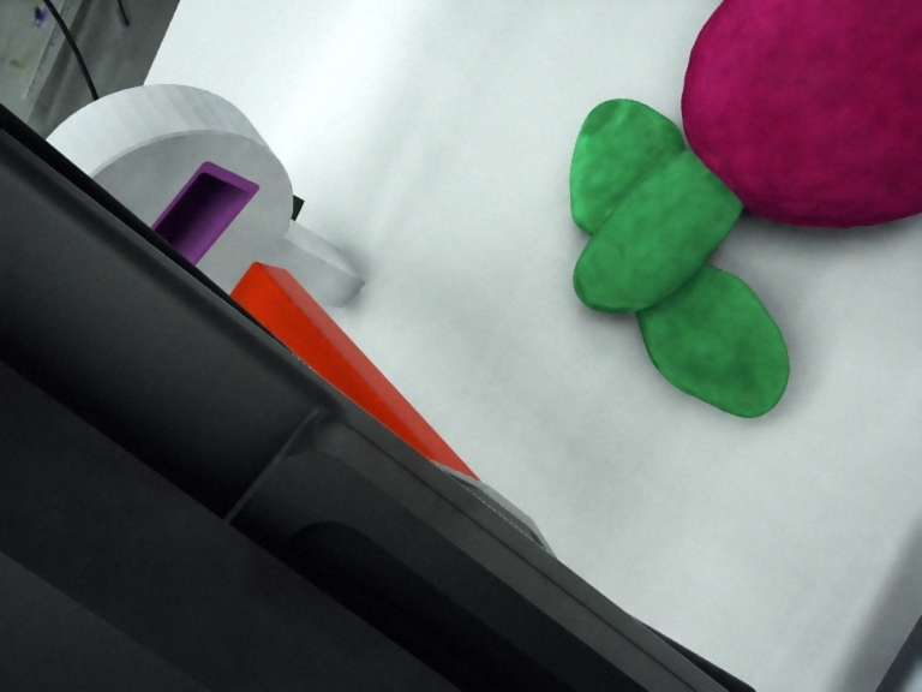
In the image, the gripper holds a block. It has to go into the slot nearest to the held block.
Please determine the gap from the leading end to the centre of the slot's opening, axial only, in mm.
22.9

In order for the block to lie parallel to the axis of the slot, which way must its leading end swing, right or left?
right

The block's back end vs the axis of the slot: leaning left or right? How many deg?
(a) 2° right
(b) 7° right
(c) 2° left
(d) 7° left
b

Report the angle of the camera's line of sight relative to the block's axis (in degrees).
56

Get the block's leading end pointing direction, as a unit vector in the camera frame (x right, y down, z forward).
[-0.66, -0.66, 0.36]

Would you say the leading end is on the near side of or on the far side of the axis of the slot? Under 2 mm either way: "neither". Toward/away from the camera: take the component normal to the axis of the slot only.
far side

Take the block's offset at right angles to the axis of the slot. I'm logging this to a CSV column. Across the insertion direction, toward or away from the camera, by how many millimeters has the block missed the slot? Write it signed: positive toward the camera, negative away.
-3.7

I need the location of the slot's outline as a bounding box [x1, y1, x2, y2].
[113, 170, 250, 294]

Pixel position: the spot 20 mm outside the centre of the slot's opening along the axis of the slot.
(221, 296)

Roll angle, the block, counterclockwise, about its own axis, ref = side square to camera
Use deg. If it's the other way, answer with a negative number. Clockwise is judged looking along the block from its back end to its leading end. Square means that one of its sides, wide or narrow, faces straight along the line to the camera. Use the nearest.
27

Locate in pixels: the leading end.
(232, 315)

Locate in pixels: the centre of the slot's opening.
(183, 236)

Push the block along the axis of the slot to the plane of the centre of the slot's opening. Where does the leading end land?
(188, 246)
